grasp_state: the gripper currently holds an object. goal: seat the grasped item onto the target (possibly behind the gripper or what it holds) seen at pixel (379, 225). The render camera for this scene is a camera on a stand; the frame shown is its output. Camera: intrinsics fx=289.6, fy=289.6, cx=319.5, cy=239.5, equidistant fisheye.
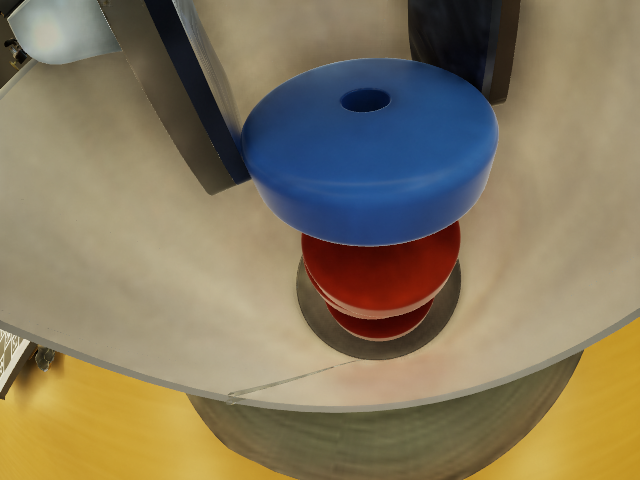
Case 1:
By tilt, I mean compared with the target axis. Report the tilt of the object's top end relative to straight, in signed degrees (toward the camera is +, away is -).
-6°
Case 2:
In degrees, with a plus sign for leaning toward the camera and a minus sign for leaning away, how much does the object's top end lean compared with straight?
-6°
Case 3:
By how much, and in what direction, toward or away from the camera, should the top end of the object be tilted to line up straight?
6° toward the camera
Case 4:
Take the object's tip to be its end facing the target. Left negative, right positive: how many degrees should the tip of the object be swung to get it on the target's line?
2°
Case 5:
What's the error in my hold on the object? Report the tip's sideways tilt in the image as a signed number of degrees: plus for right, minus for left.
-2°
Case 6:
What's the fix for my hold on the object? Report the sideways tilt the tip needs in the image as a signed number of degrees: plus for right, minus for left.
2°
